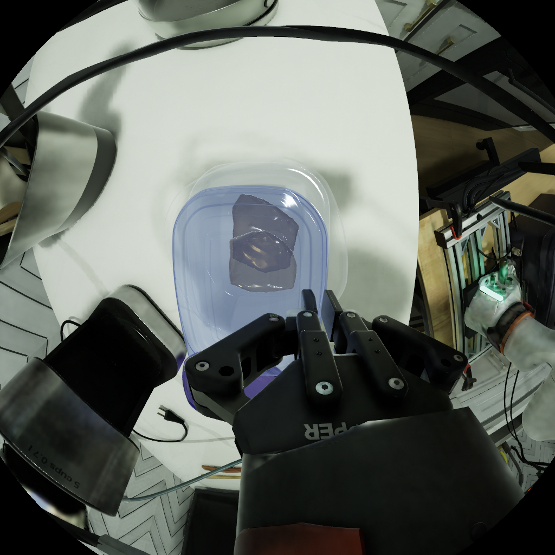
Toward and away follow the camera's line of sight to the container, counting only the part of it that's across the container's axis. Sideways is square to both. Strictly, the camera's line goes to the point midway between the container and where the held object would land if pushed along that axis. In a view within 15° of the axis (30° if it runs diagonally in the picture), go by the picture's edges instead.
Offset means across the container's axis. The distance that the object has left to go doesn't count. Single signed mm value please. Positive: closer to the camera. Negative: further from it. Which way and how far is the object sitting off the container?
-24.1
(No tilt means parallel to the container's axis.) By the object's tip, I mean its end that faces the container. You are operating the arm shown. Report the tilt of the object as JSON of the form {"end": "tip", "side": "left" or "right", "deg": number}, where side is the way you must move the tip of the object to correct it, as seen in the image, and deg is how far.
{"end": "tip", "side": "left", "deg": 4.3}
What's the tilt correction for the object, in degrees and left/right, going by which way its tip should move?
4.3° left
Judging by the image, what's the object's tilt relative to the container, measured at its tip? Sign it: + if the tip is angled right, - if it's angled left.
4.3°
